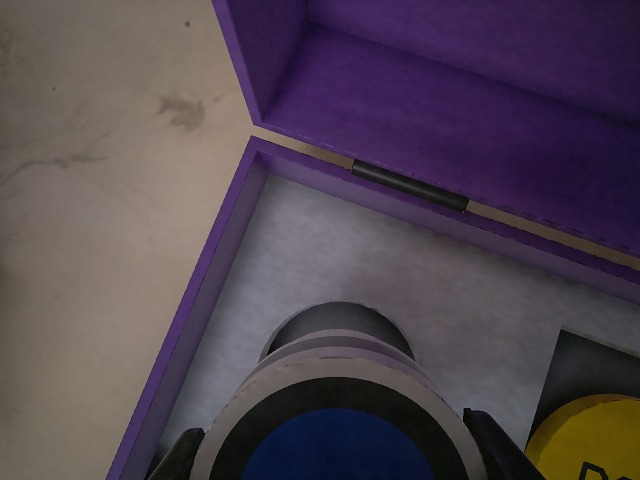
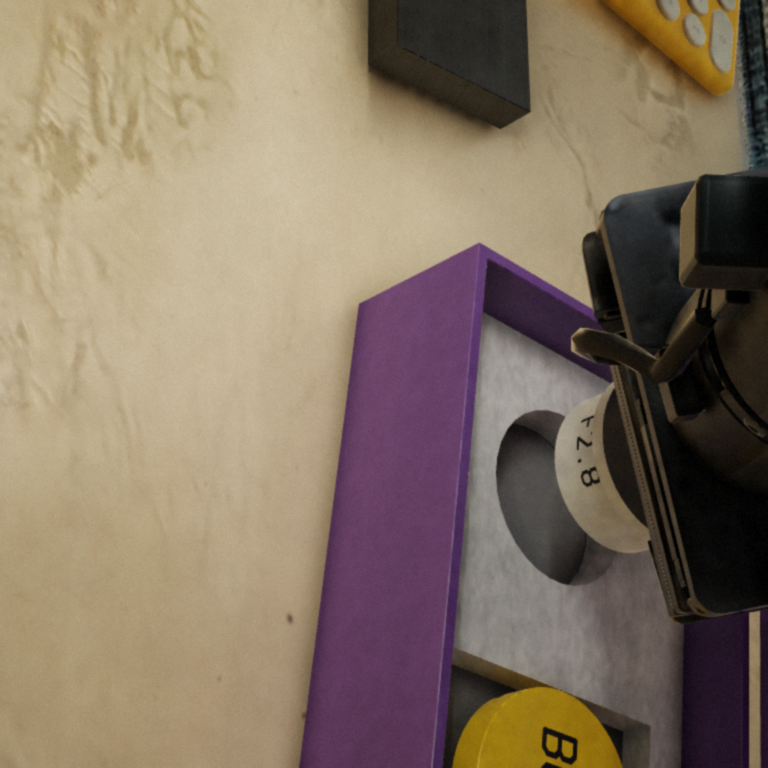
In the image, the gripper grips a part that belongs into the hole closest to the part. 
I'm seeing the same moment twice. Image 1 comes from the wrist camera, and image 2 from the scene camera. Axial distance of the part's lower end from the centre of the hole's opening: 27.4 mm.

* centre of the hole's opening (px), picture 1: (339, 386)
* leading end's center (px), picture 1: (338, 418)
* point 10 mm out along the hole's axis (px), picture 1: (338, 391)
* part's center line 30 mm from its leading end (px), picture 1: (338, 468)
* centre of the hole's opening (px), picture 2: (560, 496)
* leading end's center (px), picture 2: (616, 474)
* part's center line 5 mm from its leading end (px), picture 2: (627, 470)
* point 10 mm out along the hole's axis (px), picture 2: (583, 488)
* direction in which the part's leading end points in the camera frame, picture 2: [-0.55, 0.29, 0.78]
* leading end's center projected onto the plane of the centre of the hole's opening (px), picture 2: (551, 496)
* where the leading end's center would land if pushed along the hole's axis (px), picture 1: (339, 400)
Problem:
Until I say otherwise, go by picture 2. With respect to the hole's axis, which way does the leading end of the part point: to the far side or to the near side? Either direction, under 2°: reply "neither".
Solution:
far side
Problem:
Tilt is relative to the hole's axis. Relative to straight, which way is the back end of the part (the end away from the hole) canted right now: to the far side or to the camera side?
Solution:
Camera side
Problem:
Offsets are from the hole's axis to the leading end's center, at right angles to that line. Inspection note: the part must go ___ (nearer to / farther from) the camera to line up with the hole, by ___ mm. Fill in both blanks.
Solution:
Farther from, 4.4 mm
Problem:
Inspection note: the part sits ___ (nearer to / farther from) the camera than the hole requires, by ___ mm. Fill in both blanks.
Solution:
Nearer to, 4.4 mm
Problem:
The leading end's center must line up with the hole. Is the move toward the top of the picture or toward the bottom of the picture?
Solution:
down
